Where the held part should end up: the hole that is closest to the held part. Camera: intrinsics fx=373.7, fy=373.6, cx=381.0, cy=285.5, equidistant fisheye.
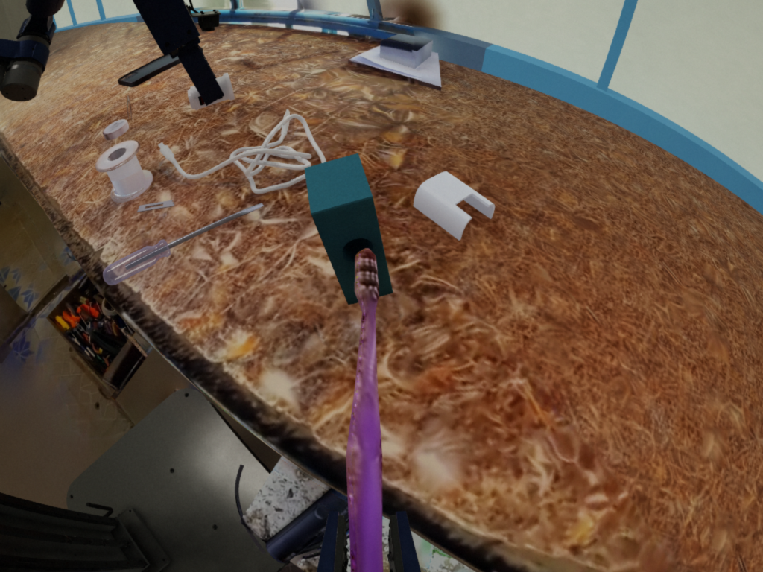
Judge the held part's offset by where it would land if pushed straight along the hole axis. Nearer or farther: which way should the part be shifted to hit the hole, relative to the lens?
Farther

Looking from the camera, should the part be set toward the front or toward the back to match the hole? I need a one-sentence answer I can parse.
It should be set toward the back.

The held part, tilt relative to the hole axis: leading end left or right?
Right

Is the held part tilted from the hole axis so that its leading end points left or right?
Right

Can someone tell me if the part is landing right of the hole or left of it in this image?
It's landing right of it.

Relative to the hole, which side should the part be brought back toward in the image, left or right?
Left

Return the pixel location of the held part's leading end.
(365, 252)

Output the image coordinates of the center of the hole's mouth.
(356, 250)

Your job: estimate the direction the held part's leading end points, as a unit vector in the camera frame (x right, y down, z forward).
[-0.02, -0.83, 0.56]

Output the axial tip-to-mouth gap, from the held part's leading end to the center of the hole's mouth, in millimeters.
4.3 mm

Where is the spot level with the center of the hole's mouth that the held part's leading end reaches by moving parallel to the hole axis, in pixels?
(364, 246)
